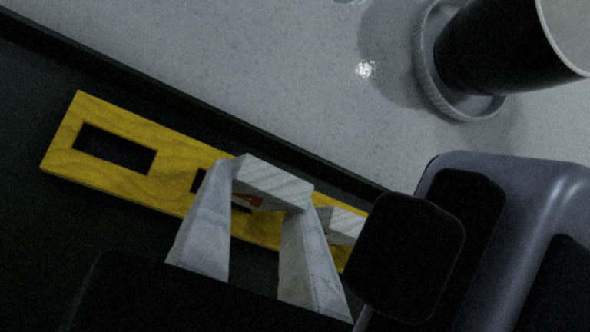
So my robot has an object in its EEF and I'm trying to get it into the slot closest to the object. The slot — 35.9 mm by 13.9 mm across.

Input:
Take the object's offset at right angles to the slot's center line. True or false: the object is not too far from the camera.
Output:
False
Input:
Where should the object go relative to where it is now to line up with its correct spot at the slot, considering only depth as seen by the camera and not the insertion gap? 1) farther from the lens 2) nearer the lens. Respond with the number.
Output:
2
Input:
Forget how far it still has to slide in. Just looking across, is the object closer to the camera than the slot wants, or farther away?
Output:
farther away
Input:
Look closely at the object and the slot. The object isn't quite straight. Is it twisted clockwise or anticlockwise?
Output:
clockwise
